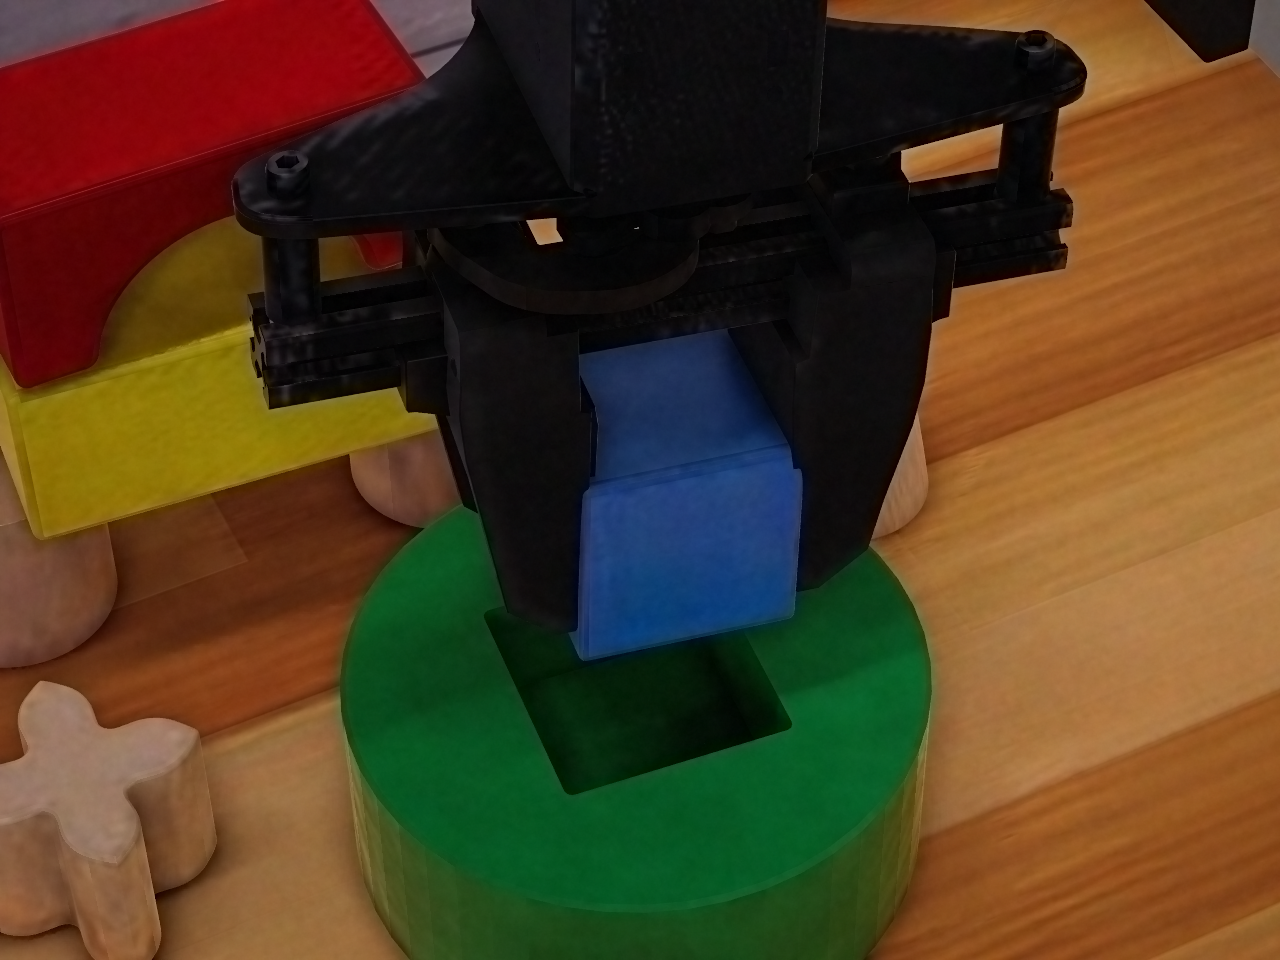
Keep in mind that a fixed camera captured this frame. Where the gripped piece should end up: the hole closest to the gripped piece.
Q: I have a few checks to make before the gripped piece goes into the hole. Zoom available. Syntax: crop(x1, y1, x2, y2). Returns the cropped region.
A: crop(360, 230, 1010, 880)
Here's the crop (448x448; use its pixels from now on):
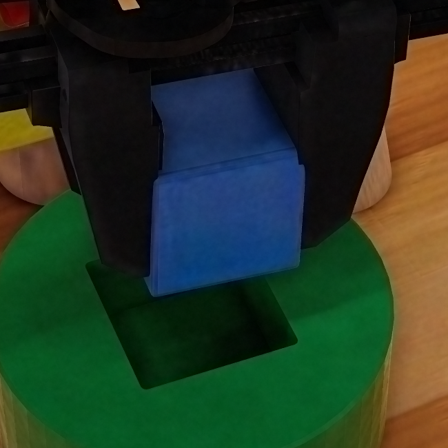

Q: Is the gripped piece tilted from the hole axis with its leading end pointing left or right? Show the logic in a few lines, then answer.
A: Leading end at [200, 231]
20 mm back along its center line: [203, 149]
If it were straight, that would be at [200, 157]
The difference has a component of 3.3 px right
At about 5.5 px/mm, that's 3.3 / 5.5 = 0.6 mm
Its top leans asin(0.6 / 20) = 2° that way, so its leading end points left
Final answer: Left

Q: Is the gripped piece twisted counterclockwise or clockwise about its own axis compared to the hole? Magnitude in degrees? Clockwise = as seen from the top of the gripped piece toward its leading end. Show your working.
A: Across its leading end, its midline runs from [127, 246] to [272, 216]
Matched to the hole, that would run from [129, 248] to [271, 214]
So it's rolled about 3° clockwise
Final answer: 3° clockwise

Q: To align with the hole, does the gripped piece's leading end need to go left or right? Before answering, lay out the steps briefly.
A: Leading end at [200, 231], hole at [189, 302]
Gap along the axis ≈ 14.2 mm
Pushed straight in, it lands at [201, 280]
Its miss has a component of 11.6 px right
Scale that way ≈ 5.23 px/mm
Offset = 11.6 / 5.23 = 2.2 mm
Final answer: Left

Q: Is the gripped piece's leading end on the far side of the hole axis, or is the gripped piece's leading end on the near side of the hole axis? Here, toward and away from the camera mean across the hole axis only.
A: Far side

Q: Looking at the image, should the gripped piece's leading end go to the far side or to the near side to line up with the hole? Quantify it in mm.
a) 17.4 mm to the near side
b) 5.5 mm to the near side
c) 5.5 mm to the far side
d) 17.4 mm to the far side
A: b

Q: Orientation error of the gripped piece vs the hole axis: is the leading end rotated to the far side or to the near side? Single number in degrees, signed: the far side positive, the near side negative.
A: -6

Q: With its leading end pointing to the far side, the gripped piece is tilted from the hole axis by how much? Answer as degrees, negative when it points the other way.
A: -6

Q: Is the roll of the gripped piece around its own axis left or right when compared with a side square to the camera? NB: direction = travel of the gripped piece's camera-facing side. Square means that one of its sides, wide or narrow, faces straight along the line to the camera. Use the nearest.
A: Right

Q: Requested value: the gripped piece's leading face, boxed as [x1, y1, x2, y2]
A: [104, 166, 300, 300]

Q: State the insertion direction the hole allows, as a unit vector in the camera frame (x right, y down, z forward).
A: [0.01, 0.69, 0.72]

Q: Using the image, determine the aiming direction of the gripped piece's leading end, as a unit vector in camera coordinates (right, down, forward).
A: [-0.02, 0.76, 0.65]
